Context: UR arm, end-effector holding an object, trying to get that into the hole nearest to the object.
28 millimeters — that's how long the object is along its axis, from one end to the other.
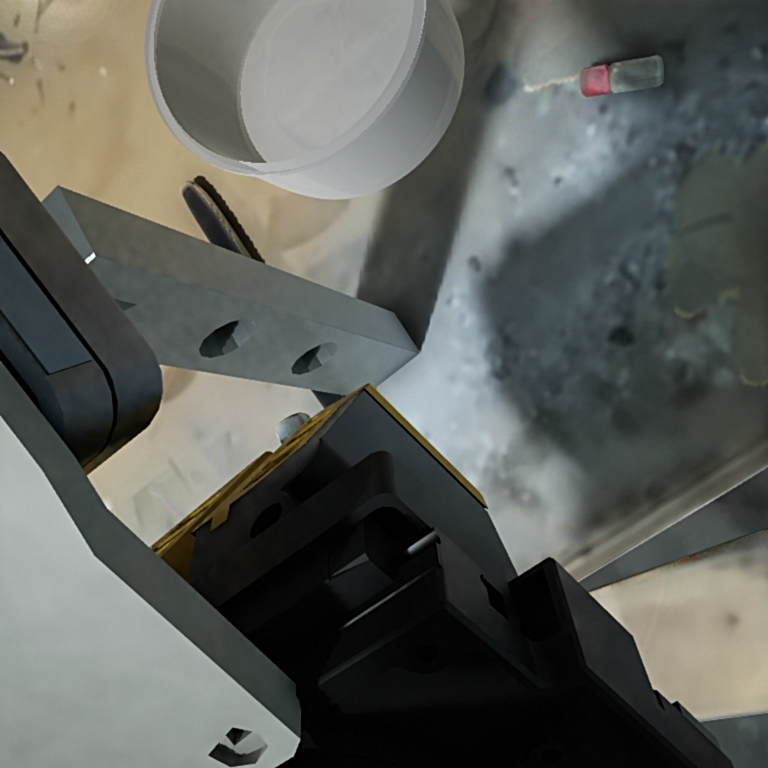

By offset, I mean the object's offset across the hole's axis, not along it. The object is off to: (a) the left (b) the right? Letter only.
b
